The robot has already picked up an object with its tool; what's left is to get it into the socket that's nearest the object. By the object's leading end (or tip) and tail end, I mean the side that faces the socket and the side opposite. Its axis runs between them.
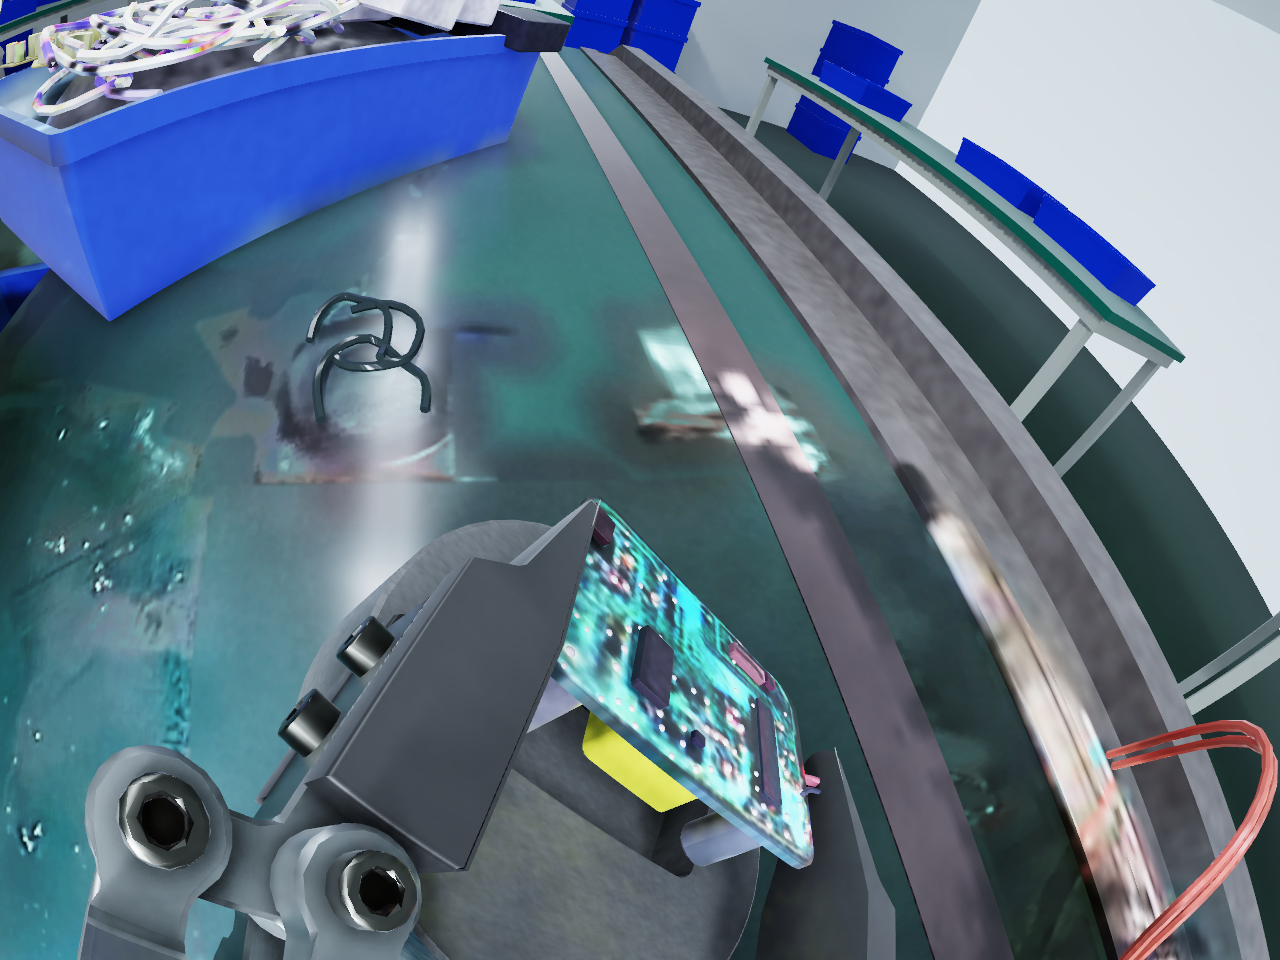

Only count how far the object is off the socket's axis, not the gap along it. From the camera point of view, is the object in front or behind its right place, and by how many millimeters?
In front, 6.5 mm
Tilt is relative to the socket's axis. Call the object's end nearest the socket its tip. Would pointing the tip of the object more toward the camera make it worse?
Yes
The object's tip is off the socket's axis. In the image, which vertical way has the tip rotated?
Down
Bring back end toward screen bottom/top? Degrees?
Toward screen bottom, 4°
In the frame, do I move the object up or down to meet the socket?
down
